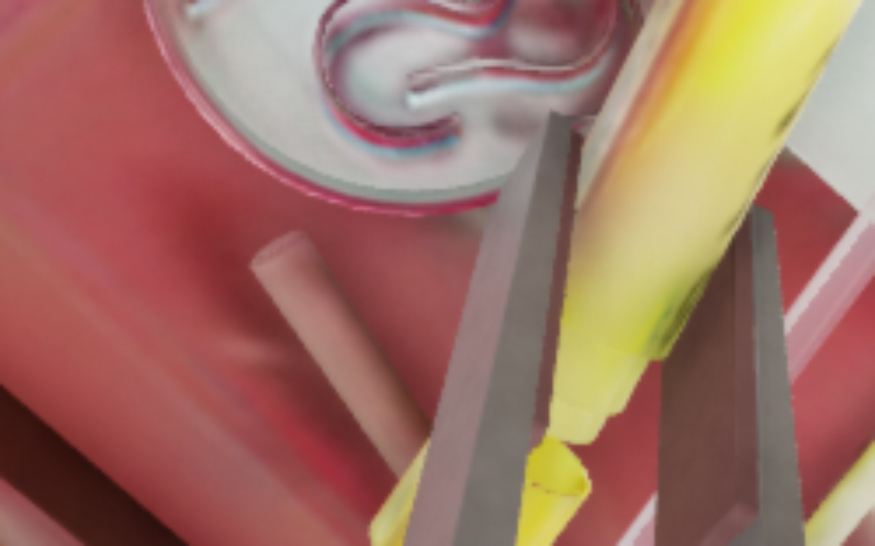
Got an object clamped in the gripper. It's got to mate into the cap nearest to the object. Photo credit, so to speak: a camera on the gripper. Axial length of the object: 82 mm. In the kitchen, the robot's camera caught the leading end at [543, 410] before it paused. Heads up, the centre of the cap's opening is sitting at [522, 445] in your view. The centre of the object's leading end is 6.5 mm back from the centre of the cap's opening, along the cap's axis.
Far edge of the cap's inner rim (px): [537, 425]
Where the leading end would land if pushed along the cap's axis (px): [519, 444]
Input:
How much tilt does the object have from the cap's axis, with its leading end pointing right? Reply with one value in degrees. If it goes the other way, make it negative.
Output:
+7.4
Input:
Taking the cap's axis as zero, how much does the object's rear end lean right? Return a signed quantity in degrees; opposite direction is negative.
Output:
-7.4
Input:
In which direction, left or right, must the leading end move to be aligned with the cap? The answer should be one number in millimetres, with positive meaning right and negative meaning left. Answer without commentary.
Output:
+0.5
